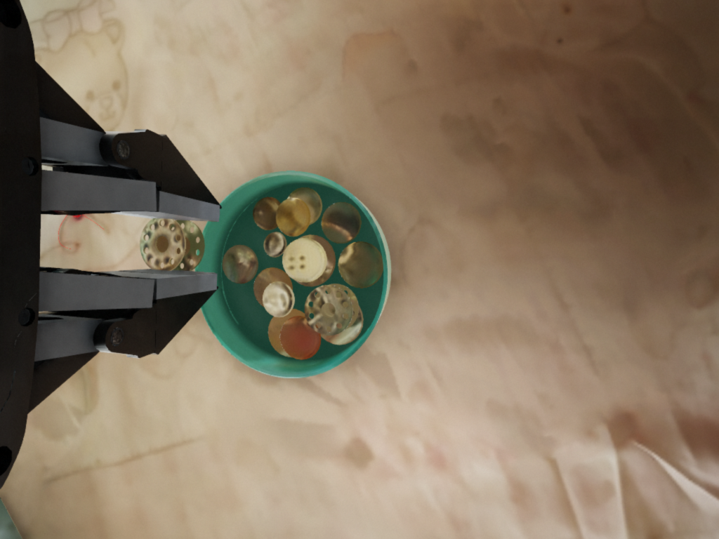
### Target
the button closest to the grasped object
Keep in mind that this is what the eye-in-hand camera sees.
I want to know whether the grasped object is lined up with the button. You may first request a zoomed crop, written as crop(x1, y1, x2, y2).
crop(130, 160, 280, 310)
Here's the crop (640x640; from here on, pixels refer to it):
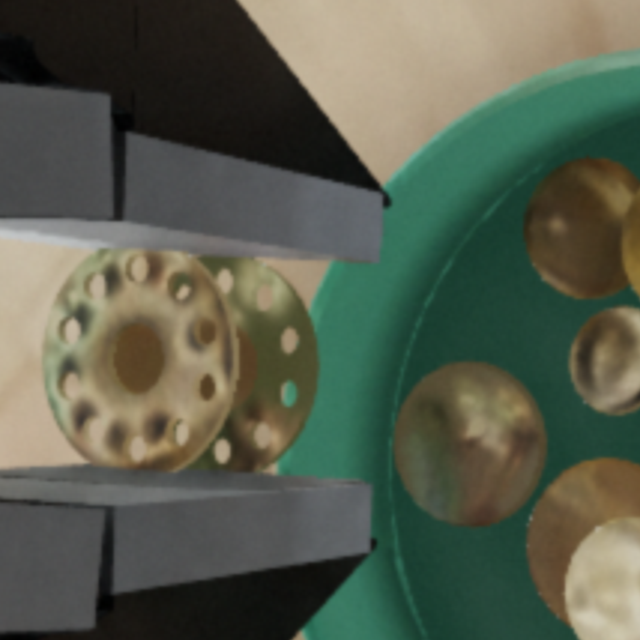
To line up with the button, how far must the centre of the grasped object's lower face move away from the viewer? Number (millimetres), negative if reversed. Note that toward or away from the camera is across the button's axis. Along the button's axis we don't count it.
-7.5
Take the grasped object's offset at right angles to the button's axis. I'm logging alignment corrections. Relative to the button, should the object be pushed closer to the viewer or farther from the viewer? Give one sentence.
It should be pushed closer to the viewer.
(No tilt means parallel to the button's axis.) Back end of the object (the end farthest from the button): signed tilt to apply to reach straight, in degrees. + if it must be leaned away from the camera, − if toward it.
-4.2°
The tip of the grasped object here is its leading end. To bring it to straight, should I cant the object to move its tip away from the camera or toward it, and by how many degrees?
Tip away from the camera, 4.2°
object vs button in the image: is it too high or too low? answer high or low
high
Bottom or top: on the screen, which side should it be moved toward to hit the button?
bottom
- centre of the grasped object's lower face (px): (226, 366)
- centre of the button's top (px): (464, 444)
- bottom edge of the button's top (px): (464, 528)
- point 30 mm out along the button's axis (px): (300, 450)
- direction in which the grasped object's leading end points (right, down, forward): [0.30, -0.02, 0.96]
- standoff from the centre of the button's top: 30.0 mm
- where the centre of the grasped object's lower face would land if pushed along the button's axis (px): (400, 373)
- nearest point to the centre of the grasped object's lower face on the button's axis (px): (300, 450)
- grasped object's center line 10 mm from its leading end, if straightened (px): (154, 363)
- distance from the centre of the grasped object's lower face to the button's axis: 10.7 mm
